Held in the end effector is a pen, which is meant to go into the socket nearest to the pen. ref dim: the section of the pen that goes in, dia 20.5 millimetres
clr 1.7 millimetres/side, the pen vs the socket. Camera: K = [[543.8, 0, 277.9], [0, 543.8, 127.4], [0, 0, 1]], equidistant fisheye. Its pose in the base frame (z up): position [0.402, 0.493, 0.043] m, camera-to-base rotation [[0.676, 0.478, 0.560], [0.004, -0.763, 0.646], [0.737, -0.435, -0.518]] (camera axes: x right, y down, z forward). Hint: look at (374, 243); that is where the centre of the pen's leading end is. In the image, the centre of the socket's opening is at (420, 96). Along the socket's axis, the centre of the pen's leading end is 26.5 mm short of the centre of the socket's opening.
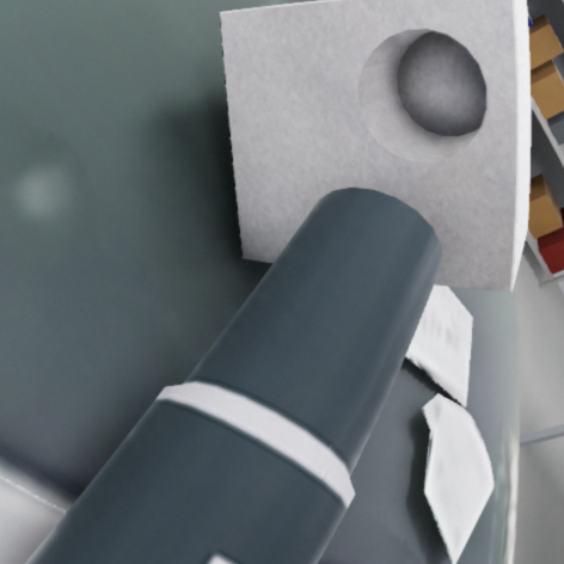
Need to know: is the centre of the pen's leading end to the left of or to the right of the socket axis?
right
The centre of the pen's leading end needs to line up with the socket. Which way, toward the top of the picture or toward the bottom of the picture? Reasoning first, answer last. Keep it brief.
Leading end at (374, 243), socket at (420, 96)
Gap along the axis ≈ 26.5 mm
Pushed straight in, it lands at (423, 190)
Its miss has a component of 92.8 px toward the bottom of the picture
Scale that way ≈ 5.43 px/mm
Offset = 92.8 / 5.43 = 17.1 mm
Answer: up
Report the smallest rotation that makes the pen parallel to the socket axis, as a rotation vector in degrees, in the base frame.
[-9, 10, -19]
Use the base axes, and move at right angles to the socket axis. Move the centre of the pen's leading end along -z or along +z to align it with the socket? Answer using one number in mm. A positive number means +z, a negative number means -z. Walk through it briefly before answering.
Move right ≈ -1.6 mm, along [0.37, -0.39, 0.85]
Move toward the bottom of the picture ≈ -17.1 mm, along [0.58, -0.61, -0.53]
z: -1.6 × 0.85 + -17.1 × -0.53 = 7.7 mm
Answer: +7.7
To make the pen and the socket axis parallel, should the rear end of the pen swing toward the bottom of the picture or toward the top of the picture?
up
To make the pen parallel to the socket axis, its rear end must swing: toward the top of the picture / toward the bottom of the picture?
up
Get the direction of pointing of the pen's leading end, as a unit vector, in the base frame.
[0.45, 0.86, 0.23]
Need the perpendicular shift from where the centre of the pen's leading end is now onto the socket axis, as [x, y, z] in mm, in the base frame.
[-10.6, 11.1, 7.7]
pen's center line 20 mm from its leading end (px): (311, 356)
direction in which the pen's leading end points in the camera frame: [0.48, -0.54, 0.69]
